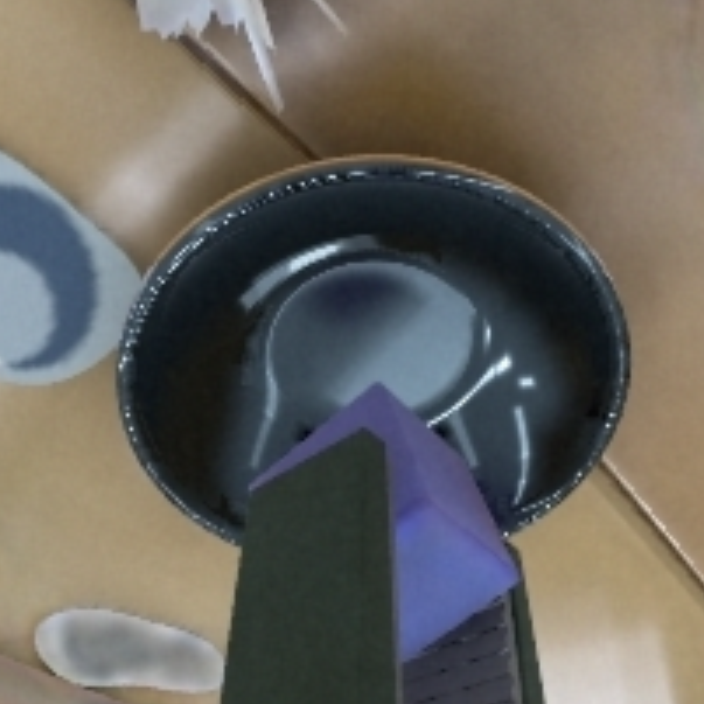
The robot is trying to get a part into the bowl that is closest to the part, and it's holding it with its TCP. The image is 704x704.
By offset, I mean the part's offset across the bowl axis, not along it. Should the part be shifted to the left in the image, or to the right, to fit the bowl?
It should be shifted to the right.
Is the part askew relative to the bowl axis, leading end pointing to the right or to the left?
Left
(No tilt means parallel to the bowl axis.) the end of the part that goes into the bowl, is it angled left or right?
left
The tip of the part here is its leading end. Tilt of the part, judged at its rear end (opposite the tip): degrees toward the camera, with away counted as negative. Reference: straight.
3°
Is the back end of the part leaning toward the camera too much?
Yes
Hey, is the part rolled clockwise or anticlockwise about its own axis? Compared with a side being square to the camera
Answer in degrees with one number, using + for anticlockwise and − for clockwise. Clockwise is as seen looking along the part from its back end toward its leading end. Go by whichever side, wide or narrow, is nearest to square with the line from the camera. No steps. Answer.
26
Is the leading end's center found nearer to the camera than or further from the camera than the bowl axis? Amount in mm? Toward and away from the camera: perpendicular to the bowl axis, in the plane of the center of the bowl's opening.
Further, 1 mm
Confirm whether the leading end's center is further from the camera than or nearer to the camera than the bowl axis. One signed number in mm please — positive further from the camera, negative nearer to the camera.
1
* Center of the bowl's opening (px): (379, 414)
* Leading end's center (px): (360, 473)
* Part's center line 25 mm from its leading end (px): (395, 579)
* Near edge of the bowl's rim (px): (361, 182)
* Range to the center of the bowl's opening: 14.6 cm
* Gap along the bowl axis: 14 mm
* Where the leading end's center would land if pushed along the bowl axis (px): (356, 420)
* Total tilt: 10°
